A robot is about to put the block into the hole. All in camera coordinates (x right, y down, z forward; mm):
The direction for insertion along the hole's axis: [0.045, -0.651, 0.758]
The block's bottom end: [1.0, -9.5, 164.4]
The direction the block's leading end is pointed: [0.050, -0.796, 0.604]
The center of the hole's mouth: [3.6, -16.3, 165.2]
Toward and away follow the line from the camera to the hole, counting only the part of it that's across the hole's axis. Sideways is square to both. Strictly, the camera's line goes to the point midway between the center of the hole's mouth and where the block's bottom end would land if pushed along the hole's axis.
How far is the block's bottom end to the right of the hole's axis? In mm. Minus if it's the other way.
-2

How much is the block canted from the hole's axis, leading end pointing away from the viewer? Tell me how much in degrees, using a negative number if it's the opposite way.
-12

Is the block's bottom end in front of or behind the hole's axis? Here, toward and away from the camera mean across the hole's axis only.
Behind
